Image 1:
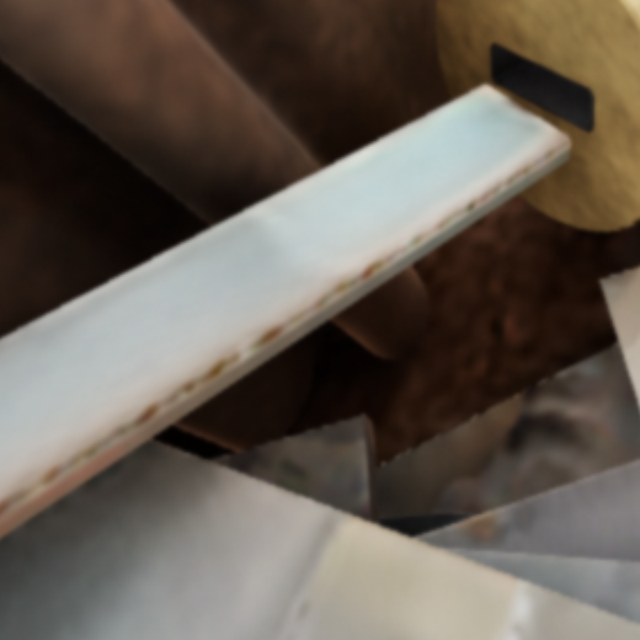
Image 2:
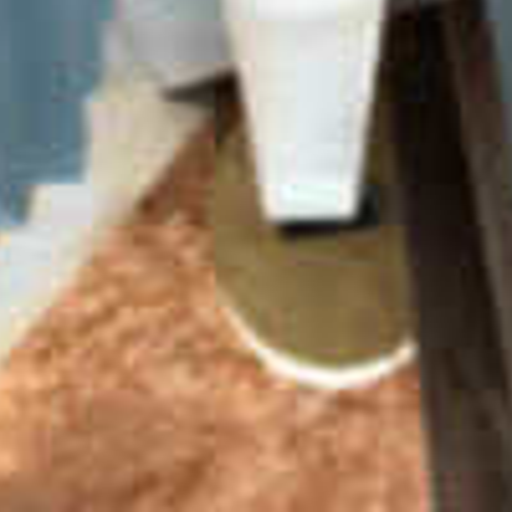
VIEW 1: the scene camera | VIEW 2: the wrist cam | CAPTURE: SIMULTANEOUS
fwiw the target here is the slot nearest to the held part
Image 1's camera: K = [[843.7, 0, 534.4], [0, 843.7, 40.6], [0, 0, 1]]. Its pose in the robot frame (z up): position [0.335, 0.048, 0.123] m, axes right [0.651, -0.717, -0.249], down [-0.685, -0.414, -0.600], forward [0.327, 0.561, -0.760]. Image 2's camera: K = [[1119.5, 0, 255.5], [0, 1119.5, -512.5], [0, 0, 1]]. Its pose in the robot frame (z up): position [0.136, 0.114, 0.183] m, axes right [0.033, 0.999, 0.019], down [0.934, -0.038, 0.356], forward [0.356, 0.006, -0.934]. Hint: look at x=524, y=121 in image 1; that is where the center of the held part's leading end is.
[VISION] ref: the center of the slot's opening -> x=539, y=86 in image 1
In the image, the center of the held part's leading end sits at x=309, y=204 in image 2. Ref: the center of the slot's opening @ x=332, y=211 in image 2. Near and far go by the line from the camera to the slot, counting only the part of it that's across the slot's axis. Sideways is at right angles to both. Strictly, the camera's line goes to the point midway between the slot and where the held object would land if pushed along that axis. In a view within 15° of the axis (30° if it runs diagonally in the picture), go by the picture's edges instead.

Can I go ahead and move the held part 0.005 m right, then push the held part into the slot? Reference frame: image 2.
No. Turn the held part 7° counterclockwise, as seen from its rear end. Then make that move, and push it straight in.
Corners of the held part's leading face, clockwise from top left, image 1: x=483, y=81, x=571, y=138, x=568, y=163, x=481, y=105
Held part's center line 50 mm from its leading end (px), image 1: x=249, y=283
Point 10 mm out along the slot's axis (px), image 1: x=498, y=109
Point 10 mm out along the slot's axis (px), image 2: x=333, y=201
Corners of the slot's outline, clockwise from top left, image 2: x=279, y=198, x=378, y=182, x=385, y=223, x=284, y=240
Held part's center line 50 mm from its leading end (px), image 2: x=307, y=153
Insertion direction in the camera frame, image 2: [0.02, 0.68, 0.73]
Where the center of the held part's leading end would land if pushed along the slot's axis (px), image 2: x=308, y=213
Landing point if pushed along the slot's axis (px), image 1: x=562, y=98
